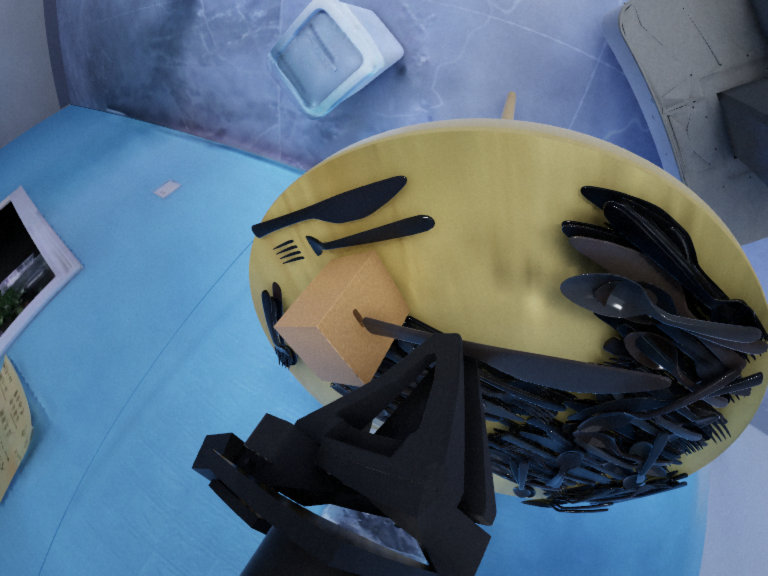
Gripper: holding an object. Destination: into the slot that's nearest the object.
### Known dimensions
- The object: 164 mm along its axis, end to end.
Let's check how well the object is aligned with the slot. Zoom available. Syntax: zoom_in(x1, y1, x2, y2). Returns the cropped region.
zoom_in(330, 230, 480, 380)
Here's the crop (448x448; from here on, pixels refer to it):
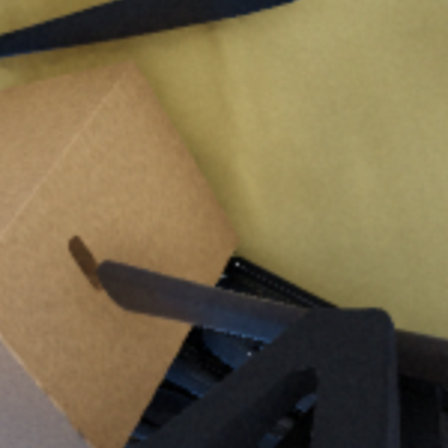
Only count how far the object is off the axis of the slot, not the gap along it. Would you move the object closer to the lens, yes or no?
No
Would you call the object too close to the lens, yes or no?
Yes
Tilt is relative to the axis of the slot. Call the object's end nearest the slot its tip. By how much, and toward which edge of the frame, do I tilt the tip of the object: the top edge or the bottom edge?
9° toward the bottom edge
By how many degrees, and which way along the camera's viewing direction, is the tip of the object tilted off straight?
10° away from the camera
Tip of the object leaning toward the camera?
No
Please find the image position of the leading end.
(111, 284)
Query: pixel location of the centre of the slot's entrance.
(87, 264)
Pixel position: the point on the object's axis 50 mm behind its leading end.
(291, 327)
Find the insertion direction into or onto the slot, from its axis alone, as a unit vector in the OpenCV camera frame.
[-0.77, 0.09, 0.63]
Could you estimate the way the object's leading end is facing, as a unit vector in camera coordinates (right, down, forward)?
[-0.65, -0.06, 0.76]
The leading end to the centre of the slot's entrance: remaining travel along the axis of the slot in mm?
9.7 mm
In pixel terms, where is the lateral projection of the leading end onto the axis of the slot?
(121, 262)
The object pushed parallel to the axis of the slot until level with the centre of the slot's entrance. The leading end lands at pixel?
(77, 284)
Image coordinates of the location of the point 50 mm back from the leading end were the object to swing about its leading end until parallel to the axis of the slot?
(322, 277)
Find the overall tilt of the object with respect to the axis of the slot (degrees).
14 degrees
